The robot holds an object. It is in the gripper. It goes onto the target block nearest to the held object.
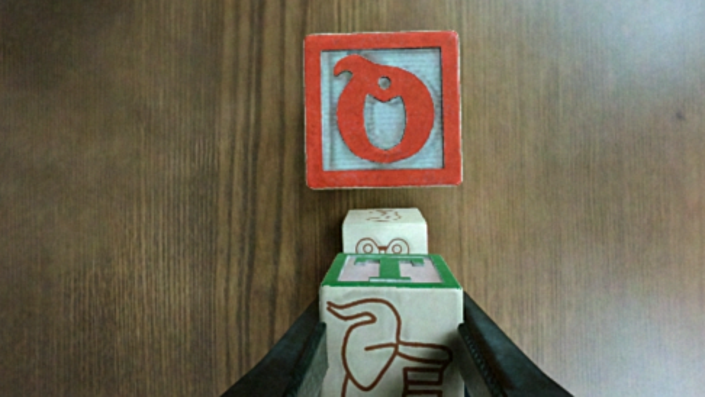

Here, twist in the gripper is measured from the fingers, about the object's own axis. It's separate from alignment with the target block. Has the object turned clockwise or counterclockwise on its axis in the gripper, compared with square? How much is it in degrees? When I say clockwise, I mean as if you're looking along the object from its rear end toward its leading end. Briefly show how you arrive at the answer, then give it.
Across its leading end, its midline runs from [336, 306] to [441, 308]
Square in the fingers, that would run from [336, 307] to [441, 307]
So it's rolled about 2° clockwise
Answer: 2° clockwise

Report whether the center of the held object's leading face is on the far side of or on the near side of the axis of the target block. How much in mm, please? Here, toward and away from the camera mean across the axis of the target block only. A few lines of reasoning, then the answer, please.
Leading end at [388, 307], target block at [385, 266]
Gap along the axis ≈ 25.5 mm
Pushed straight on, it lands at [386, 274]
Its miss has a component of 8.2 px to the far side
Scale that way ≈ 2.87 px/mm
Offset = 8.2 / 2.87 = 2.9 mm
Answer: 2.9 mm to the far side

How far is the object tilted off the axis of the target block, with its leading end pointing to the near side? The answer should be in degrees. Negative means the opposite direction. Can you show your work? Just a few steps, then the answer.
Leading end at [388, 307]
20 mm back along its center line: [389, 340]
If it were straight, that would be at [391, 347]
The difference has a component of 6.5 px to the near side
At about 4.46 px/mm, that's 6.5 / 4.46 = 1.5 mm
Its rear end leans asin(1.5 / 20) = 4° that way, so its leading end points to the far side
Answer: -4

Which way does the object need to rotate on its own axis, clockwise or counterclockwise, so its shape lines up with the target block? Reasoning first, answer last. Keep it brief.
Across its leading end, its midline runs from [336, 306] to [441, 308]
Matched to the target block, that would run from [336, 307] to [441, 306]
So it's rolled about 2° clockwise
Answer: counterclockwise

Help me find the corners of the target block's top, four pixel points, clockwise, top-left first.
[341, 225], [427, 222], [430, 308], [343, 309]

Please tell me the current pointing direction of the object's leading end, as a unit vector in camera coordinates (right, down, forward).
[0.05, 0.09, 0.99]
